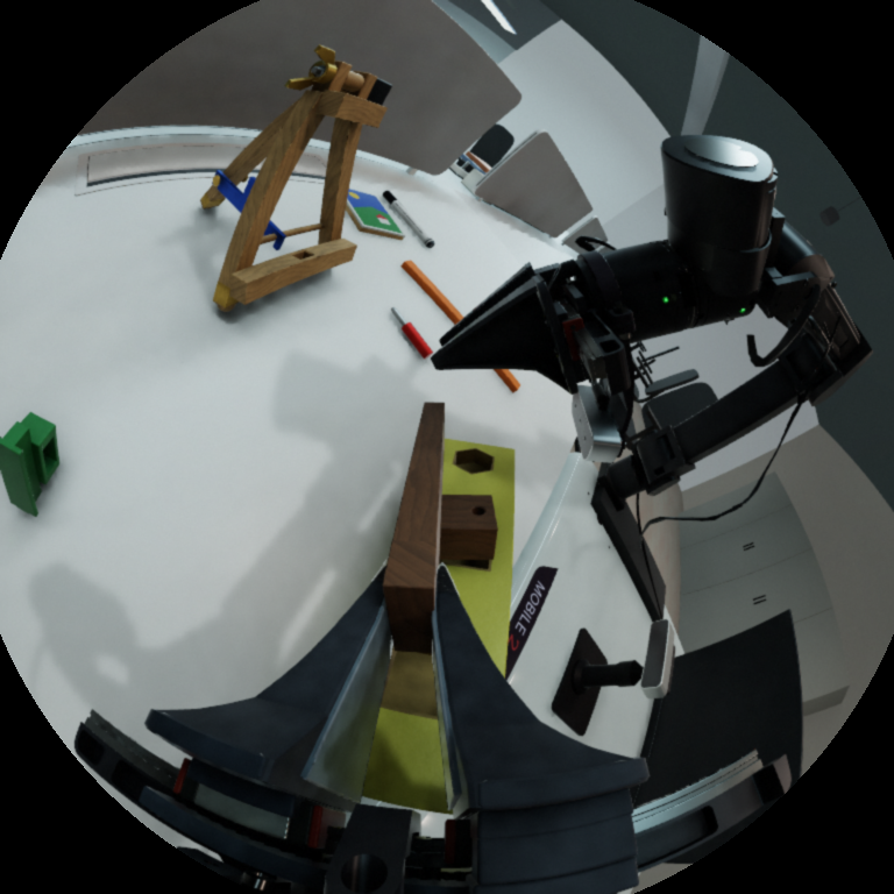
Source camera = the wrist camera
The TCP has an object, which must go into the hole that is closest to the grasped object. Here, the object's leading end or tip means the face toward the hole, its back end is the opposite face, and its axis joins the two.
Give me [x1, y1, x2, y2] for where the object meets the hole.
[330, 400, 560, 630]
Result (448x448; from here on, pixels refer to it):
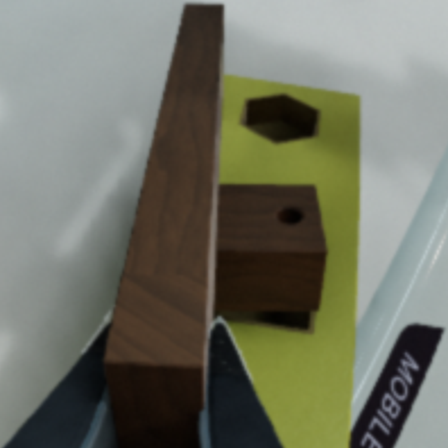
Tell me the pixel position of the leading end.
(254, 275)
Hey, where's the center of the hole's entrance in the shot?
(250, 275)
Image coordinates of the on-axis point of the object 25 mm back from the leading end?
(258, 198)
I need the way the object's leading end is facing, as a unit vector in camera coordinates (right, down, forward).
[-0.01, 0.90, 0.43]
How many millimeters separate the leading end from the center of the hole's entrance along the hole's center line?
6 mm
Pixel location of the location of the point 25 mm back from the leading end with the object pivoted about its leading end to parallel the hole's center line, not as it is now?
(264, 207)
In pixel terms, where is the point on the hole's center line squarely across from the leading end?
(252, 261)
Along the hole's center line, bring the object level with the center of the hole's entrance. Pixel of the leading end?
(252, 288)
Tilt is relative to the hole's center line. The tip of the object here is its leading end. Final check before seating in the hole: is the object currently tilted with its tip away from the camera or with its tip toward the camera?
It is tilted with its tip 8° toward the camera.
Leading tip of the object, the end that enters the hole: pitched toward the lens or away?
Toward the lens
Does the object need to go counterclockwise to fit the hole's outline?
No
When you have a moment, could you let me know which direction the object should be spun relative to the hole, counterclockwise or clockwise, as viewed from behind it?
Clockwise
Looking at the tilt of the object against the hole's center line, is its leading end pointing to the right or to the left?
Right
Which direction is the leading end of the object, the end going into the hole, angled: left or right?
right
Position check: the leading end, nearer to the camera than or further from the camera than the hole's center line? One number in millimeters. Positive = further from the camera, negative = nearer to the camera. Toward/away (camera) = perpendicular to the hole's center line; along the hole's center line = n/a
-5
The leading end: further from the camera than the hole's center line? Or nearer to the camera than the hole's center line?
Nearer
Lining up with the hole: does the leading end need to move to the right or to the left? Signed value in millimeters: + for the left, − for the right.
1
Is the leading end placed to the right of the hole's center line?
Yes
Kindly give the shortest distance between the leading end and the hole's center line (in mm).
5
